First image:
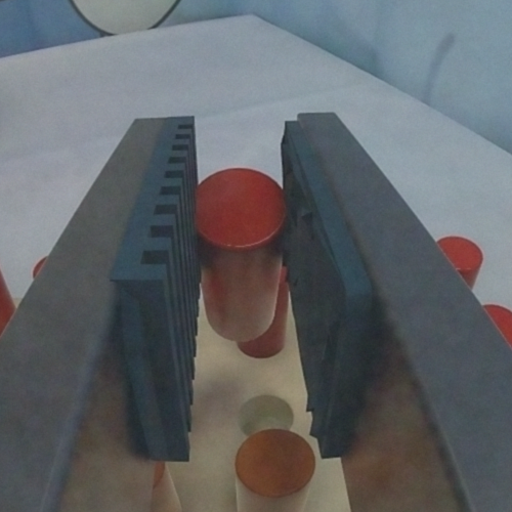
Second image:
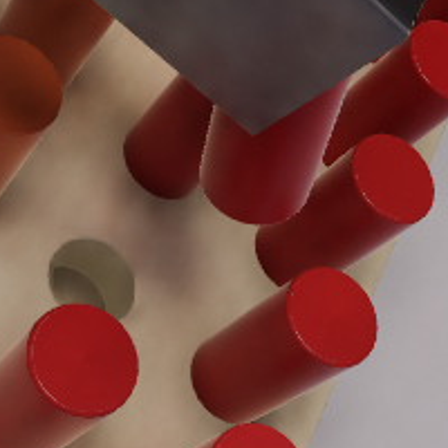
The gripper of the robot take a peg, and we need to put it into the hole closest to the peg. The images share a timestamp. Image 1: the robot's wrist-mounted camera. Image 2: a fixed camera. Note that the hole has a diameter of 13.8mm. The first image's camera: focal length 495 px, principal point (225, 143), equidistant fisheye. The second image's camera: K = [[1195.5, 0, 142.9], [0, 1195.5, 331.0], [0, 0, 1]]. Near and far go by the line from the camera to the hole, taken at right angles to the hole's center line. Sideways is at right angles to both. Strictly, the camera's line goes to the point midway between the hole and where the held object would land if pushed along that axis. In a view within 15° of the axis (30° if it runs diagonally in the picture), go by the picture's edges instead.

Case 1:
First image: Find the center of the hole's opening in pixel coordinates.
(265, 416)

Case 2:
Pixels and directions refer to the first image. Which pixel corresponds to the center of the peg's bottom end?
(240, 310)

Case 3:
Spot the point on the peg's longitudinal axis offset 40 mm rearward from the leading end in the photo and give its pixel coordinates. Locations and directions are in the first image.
(238, 206)

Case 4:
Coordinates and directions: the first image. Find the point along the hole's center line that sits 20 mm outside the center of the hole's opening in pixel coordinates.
(267, 373)

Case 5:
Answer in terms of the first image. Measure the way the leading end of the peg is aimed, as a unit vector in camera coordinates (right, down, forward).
[0.03, 0.66, 0.75]

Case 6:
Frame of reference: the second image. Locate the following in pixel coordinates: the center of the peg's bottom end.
(254, 181)

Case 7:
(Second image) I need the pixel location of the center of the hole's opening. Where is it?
(93, 280)

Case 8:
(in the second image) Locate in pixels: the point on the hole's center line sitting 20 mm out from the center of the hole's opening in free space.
(148, 227)

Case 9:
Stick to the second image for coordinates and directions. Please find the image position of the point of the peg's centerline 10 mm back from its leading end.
(268, 131)

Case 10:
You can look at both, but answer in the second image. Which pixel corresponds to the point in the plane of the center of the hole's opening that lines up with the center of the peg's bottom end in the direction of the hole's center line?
(145, 278)

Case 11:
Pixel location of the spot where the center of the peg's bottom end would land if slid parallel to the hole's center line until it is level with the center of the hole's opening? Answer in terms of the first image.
(242, 396)

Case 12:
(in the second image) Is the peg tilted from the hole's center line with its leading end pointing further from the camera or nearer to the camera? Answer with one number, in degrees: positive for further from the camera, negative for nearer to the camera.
6

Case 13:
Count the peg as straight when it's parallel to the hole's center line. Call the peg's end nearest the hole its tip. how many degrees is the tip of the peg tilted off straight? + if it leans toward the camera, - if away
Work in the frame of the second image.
-6°

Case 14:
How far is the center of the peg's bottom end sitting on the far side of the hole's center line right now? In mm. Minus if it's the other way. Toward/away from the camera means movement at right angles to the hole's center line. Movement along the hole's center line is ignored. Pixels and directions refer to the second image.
7.0

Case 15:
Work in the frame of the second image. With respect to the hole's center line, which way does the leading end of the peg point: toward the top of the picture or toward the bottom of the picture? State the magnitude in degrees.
Down, 20 deg

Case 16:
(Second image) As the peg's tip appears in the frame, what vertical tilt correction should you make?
Tip tilted up

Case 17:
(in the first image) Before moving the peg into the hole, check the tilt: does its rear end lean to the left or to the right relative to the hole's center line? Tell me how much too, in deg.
Right, 1 deg
